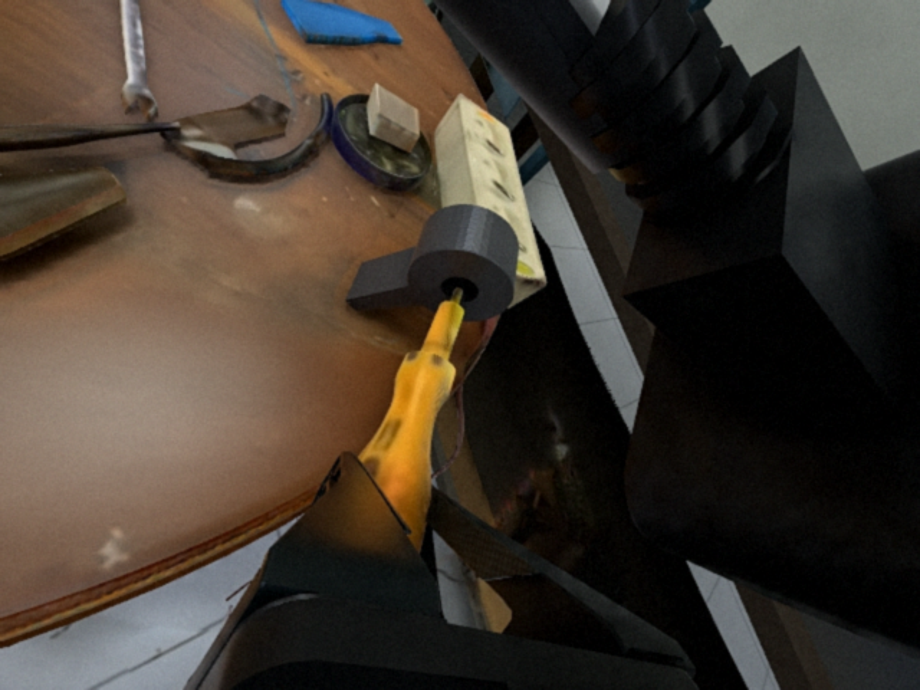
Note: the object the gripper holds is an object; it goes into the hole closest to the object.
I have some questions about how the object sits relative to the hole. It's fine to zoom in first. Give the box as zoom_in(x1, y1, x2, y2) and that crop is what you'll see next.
zoom_in(390, 230, 540, 380)
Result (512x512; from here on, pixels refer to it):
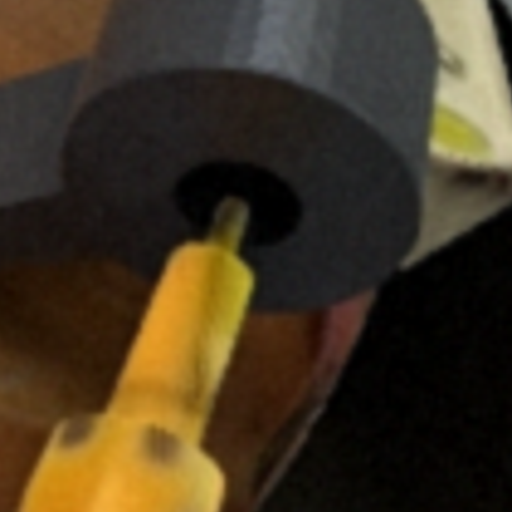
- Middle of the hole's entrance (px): (237, 206)
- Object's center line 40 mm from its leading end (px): (142, 464)
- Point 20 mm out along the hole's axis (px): (210, 327)
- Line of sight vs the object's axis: 51°
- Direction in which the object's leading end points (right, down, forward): [0.27, -0.82, 0.51]
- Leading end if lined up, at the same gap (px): (236, 209)
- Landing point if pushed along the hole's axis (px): (235, 205)
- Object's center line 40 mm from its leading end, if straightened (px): (176, 471)
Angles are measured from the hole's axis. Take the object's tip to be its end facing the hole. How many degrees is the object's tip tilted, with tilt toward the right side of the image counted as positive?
6°
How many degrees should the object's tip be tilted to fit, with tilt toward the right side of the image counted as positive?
-6°
